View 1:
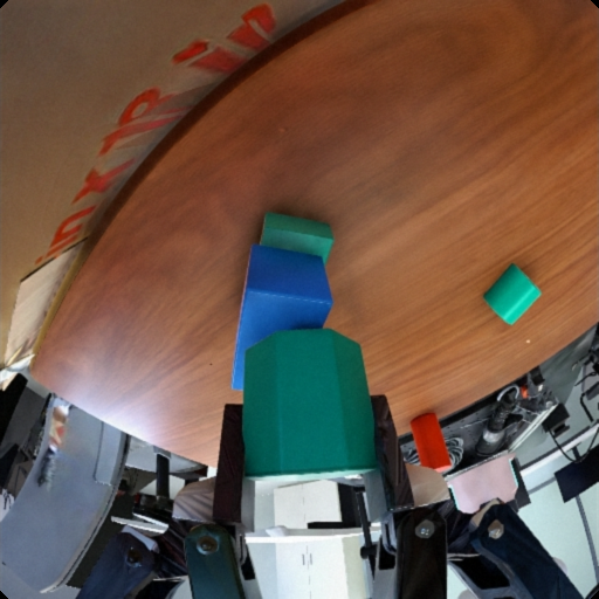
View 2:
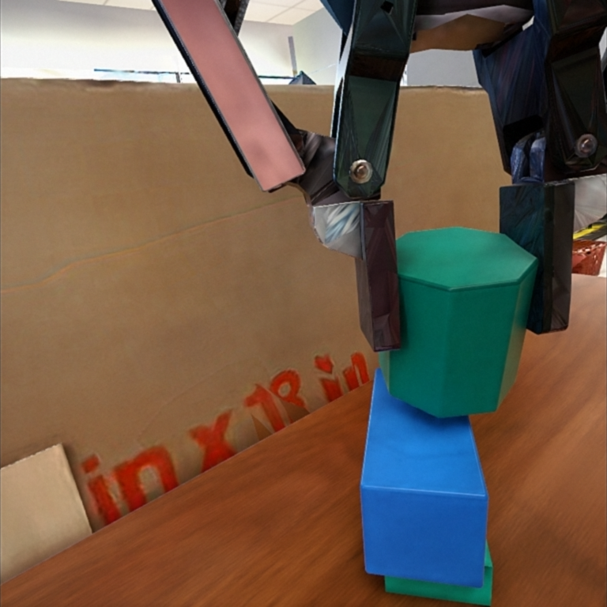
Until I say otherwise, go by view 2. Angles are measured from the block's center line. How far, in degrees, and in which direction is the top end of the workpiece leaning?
3° to the right

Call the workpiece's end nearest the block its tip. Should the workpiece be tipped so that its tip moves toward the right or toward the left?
Its tip should move toward the right.

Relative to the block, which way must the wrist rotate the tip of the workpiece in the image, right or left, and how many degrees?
Right, 3 degrees

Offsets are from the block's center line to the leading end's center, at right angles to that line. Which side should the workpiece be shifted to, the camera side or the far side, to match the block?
The camera side, 11 mm.

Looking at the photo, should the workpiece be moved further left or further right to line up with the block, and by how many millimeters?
Further left, 7 mm

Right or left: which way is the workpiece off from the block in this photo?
It's off to the right.

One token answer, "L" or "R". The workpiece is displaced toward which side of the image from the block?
R

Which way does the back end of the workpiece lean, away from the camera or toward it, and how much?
Toward the camera, 11 degrees.

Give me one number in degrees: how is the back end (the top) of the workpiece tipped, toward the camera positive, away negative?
+11°
